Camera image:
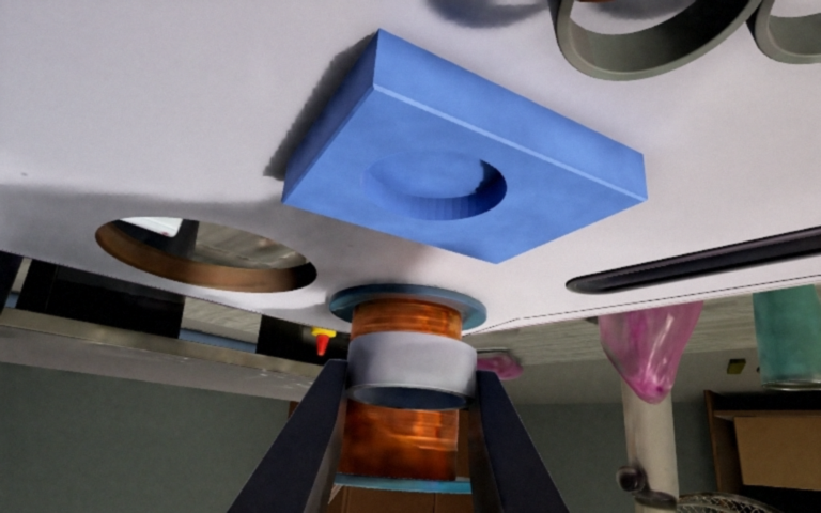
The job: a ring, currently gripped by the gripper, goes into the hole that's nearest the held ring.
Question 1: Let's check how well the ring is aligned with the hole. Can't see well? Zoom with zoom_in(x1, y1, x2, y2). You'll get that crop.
zoom_in(300, 103, 710, 513)
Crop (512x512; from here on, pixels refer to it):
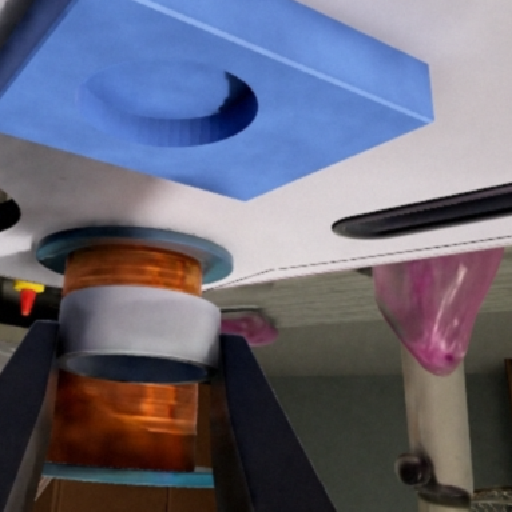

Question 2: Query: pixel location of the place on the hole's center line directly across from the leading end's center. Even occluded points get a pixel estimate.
[154, 295]

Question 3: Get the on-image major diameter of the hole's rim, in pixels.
183 px

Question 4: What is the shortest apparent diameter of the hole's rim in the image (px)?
88 px

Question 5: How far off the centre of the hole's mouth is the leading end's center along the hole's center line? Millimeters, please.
32.7 mm

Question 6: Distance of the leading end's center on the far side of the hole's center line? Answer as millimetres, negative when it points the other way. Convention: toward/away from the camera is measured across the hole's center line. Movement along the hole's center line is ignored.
11.8

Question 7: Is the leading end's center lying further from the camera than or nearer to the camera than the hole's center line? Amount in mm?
Further, 11.8 mm

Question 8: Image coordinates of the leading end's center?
[140, 309]

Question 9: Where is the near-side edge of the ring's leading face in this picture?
[141, 285]

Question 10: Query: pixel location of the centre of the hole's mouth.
[165, 108]

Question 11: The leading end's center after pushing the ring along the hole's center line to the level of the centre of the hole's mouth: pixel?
[152, 137]

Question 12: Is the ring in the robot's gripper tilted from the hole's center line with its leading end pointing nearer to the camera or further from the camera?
Further

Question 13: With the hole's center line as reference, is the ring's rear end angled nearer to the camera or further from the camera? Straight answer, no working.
Nearer

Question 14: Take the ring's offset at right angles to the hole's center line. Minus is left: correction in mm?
2.2 mm

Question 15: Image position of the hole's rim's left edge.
[75, 103]

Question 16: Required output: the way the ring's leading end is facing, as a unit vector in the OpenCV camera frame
[0.07, -0.90, 0.44]

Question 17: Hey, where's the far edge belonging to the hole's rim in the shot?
[162, 146]
